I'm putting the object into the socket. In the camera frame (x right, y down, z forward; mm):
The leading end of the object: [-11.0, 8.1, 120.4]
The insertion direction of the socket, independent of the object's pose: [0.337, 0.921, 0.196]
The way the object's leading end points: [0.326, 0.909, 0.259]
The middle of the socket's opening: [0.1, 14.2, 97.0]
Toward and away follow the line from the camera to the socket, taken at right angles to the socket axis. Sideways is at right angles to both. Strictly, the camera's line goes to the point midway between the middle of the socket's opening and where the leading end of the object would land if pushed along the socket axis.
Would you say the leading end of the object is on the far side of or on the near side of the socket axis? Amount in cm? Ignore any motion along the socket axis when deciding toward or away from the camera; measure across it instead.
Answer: Far side, 2.54 cm
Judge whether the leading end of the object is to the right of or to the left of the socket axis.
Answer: Left
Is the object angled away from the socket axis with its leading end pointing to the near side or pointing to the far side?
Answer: Far side
